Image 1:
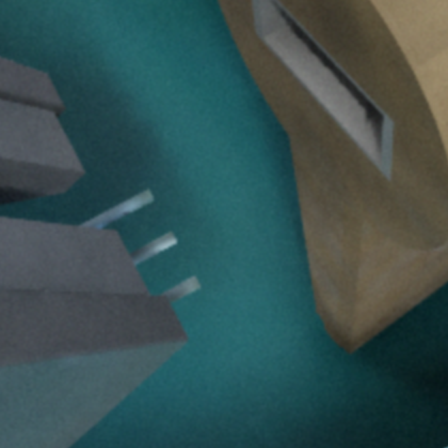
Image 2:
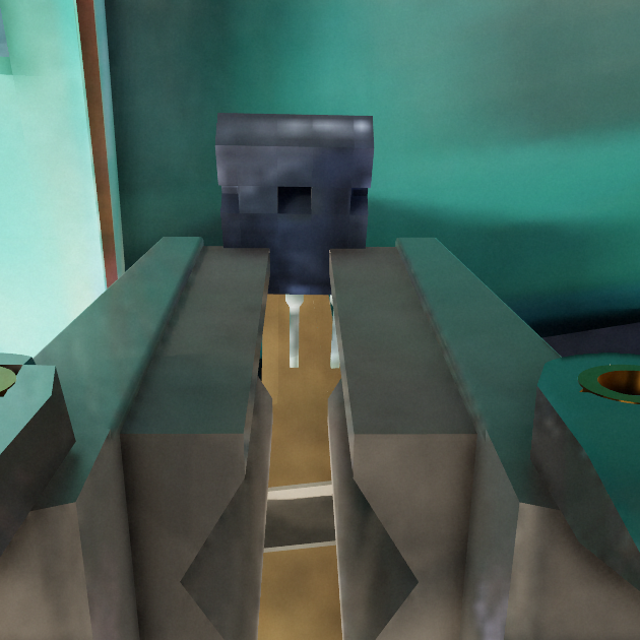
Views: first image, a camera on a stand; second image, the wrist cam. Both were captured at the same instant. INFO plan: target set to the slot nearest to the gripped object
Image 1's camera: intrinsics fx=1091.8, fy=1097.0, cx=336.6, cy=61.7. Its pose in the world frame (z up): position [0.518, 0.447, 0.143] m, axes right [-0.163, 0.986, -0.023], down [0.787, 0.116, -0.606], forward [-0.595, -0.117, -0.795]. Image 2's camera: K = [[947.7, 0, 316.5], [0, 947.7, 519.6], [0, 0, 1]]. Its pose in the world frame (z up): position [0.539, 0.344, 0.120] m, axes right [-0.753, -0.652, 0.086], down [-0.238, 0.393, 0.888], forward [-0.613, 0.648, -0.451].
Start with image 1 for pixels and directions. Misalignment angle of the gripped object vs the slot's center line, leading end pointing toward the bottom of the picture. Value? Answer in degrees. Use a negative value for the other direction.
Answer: +5
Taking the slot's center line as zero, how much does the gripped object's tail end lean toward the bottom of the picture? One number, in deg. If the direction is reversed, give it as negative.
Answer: -5
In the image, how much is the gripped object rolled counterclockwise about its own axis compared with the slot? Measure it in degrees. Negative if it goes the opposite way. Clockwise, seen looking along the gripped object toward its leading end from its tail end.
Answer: -4
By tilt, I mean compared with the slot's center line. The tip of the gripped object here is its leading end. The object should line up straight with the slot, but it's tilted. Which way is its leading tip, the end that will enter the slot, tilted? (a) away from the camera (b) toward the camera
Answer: b
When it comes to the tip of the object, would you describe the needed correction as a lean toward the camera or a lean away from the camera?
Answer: Away
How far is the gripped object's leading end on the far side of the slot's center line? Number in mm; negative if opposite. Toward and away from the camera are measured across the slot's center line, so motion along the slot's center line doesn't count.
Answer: +11.6
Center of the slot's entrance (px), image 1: [318, 74]
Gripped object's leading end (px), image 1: [174, 236]
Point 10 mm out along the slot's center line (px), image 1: [233, 126]
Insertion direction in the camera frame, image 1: [0.80, -0.49, 0.35]
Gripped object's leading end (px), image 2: [294, 366]
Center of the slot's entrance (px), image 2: [311, 514]
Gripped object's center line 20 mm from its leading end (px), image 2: [294, 254]
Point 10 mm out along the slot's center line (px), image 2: [303, 481]
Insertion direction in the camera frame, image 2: [0.10, 0.44, 0.89]
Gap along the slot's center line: 18.4 mm
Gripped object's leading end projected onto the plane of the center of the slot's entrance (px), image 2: [308, 437]
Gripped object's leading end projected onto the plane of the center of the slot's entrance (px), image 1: [319, 142]
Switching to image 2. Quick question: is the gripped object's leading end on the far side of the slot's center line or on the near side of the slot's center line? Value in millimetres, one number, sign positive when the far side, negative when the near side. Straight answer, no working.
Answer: +12.9
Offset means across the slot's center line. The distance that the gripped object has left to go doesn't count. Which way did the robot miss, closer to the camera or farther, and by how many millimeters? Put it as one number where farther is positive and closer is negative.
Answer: +12.9 mm
